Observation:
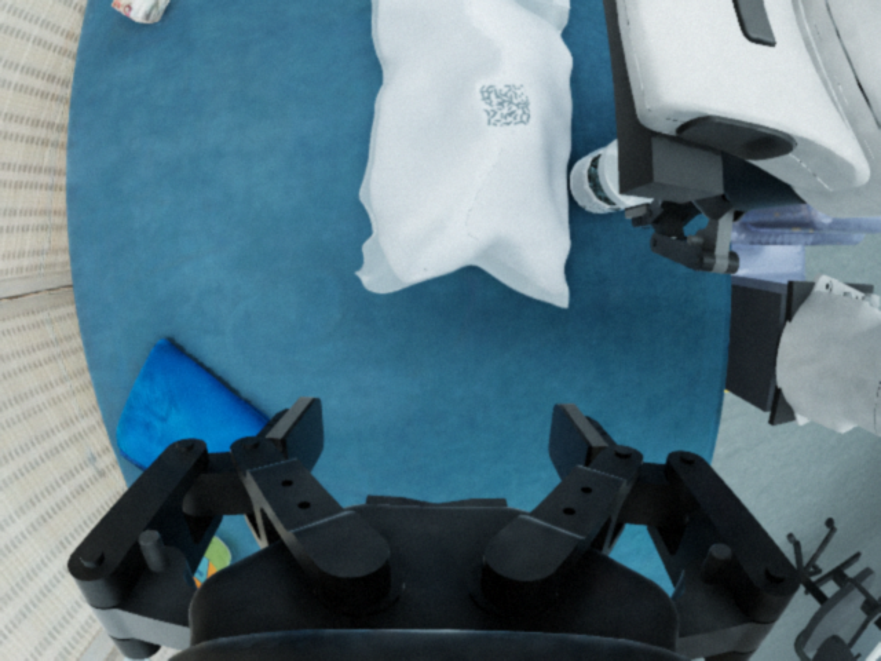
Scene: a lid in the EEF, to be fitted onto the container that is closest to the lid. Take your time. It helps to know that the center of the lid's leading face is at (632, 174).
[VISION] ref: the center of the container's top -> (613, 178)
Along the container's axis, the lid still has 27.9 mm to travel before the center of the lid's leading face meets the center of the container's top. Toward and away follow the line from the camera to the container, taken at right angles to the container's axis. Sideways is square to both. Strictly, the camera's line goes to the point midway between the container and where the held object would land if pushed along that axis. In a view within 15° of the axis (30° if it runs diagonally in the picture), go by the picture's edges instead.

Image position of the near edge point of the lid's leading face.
(601, 185)
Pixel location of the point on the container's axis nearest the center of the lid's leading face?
(628, 172)
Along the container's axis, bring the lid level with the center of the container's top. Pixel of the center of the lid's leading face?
(616, 179)
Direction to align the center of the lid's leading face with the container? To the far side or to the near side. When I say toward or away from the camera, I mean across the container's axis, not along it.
Near side
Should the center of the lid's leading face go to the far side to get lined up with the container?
No
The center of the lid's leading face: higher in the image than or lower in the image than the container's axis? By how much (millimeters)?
1.7 mm lower
